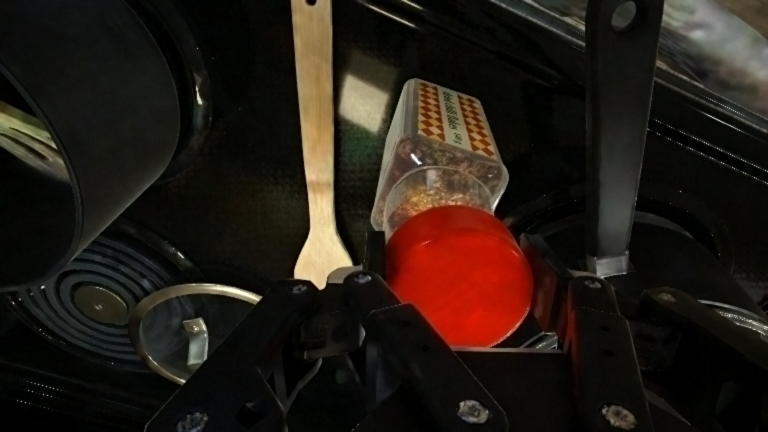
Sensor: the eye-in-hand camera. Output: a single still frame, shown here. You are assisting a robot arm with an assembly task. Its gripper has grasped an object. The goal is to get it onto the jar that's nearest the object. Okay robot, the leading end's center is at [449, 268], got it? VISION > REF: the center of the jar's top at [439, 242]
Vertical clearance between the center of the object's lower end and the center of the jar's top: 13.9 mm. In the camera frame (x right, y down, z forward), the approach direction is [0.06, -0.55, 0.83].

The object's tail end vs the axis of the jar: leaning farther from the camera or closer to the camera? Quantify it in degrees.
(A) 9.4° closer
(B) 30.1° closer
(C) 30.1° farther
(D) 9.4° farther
A

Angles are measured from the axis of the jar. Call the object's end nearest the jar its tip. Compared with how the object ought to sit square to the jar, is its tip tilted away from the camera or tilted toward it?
Away from the camera

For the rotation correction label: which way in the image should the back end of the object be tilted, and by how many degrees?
Left, 6.0°

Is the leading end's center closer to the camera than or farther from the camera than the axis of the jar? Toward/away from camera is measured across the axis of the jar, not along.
farther

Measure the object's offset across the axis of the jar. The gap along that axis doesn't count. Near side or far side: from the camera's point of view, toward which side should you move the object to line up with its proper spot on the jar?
Near side
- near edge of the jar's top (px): [434, 191]
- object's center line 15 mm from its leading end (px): [455, 288]
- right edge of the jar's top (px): [499, 237]
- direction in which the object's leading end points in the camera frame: [-0.02, -0.40, 0.92]
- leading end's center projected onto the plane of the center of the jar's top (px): [447, 247]
